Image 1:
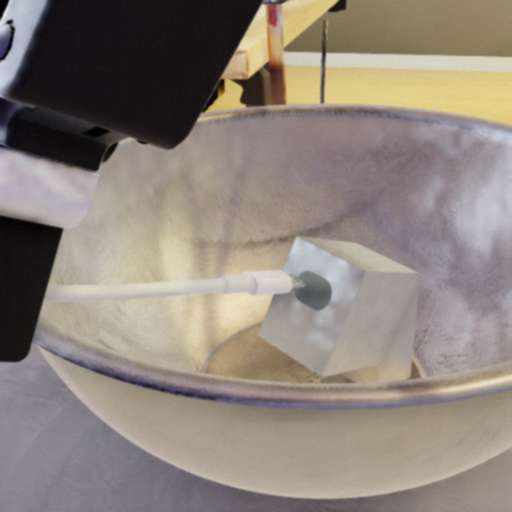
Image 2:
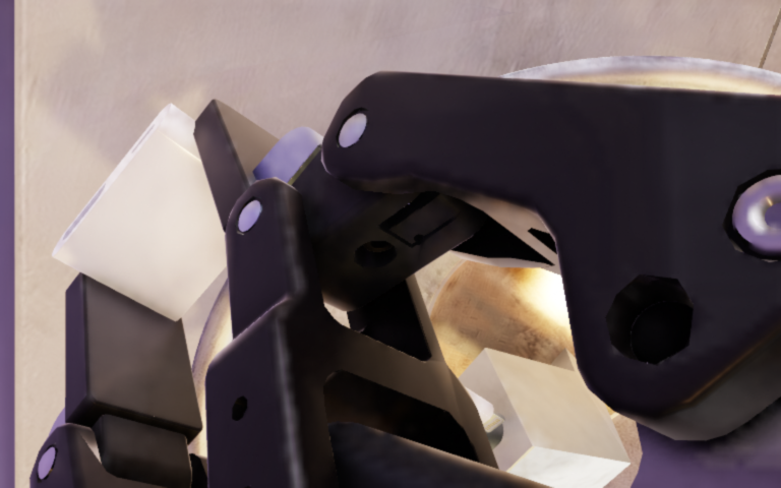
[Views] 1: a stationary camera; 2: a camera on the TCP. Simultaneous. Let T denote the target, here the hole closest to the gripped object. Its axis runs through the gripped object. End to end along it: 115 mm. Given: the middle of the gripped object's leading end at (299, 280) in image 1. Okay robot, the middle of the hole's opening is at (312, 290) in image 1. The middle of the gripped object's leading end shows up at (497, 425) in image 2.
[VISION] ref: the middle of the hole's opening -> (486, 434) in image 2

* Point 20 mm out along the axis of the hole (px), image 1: (274, 290)
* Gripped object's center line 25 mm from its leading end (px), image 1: (232, 283)
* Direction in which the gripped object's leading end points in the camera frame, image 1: [0.77, -0.01, 0.63]
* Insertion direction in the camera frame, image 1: [0.58, 0.04, 0.81]
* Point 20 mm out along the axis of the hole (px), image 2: (430, 424)
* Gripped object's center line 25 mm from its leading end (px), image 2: (435, 386)
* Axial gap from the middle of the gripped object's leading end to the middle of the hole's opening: 0.6 mm
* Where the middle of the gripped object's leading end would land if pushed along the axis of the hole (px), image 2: (498, 425)
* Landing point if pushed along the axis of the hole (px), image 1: (300, 280)
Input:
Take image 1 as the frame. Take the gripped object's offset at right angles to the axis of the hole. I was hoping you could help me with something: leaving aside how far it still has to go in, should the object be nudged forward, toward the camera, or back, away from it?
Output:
forward
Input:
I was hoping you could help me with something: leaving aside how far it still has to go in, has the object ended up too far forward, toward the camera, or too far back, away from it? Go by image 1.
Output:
back
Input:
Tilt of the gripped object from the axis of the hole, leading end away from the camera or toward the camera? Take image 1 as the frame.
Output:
Toward
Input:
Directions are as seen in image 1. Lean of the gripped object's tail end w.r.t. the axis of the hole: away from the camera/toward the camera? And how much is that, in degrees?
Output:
Away, 15°
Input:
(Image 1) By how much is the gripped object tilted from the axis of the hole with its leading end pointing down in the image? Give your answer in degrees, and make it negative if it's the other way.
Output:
-2
